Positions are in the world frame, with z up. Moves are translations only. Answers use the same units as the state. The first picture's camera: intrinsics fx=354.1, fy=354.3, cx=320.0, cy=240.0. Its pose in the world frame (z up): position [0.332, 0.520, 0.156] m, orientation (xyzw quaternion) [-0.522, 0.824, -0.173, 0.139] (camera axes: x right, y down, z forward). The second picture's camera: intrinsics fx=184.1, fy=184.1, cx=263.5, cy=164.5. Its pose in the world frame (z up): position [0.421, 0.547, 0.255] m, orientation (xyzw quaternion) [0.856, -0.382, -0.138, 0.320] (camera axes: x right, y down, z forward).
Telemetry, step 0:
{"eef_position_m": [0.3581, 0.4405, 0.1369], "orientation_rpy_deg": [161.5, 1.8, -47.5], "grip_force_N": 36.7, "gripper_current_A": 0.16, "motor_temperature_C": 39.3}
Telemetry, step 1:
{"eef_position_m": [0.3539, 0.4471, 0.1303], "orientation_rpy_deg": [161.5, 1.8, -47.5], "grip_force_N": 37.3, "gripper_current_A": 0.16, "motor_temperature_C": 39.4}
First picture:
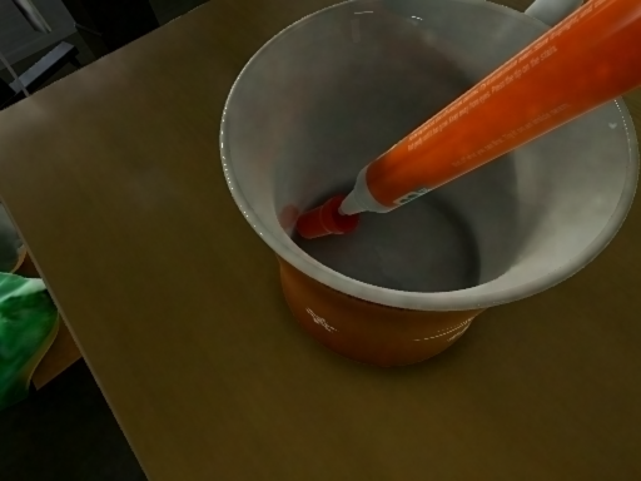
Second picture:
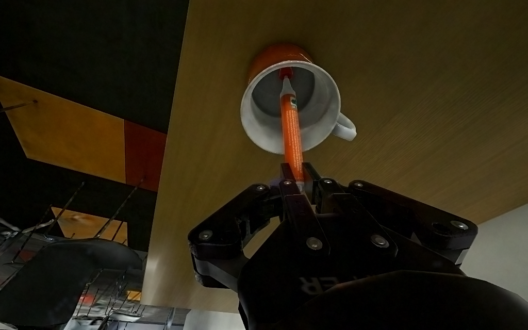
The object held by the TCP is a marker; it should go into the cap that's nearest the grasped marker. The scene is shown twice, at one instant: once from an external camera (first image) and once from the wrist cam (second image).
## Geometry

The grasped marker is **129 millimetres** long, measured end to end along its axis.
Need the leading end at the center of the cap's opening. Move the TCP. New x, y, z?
[0.3535, 0.4459, 0.1281]
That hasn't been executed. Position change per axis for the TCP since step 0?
[-0.0042, 0.0066, -0.0066]
